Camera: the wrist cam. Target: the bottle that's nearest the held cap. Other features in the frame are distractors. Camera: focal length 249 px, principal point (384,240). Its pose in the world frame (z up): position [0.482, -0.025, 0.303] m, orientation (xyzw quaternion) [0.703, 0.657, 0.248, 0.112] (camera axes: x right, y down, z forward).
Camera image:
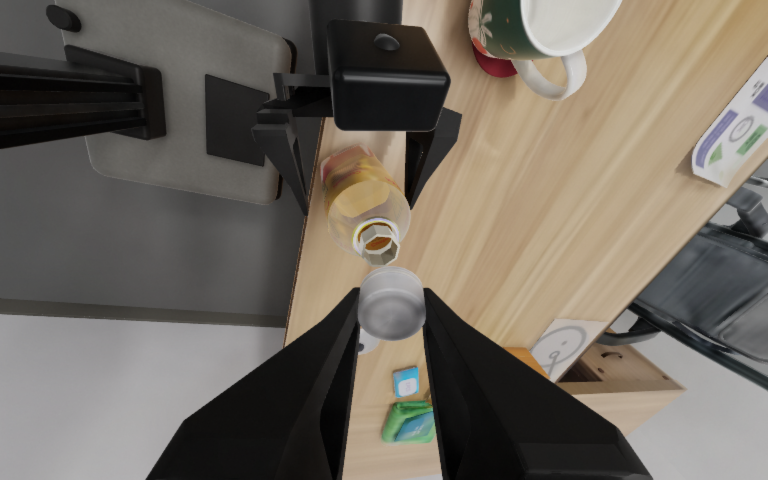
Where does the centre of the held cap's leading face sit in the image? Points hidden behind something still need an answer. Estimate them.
(391,293)

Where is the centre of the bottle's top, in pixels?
(380,251)

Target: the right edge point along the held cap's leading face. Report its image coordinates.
(422,285)

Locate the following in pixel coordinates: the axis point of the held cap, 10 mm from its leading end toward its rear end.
(391,308)

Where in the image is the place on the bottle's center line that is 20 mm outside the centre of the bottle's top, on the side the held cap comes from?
(388,271)

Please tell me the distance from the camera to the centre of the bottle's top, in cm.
14.9 cm

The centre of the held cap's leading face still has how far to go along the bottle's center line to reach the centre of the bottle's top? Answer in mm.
37 mm

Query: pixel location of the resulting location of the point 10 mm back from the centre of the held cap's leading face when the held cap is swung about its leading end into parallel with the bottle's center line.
(396,308)

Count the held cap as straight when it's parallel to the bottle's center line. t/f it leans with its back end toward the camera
true

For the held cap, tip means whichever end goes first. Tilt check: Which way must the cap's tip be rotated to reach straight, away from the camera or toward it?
The tip must be rotated 6° toward the camera.

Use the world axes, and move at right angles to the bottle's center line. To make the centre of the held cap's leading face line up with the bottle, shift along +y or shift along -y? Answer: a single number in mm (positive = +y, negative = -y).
2

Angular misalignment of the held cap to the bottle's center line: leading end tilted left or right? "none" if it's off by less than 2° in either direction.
Right

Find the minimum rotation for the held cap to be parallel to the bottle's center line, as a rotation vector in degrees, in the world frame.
[-12, 3, 0]

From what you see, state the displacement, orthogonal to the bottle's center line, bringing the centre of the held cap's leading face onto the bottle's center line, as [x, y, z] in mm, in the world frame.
[0.4, 2.3, 0.0]

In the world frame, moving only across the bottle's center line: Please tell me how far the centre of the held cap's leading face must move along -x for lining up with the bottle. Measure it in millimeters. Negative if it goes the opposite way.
0

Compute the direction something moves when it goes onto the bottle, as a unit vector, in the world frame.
[0.00, 0.00, -1.00]
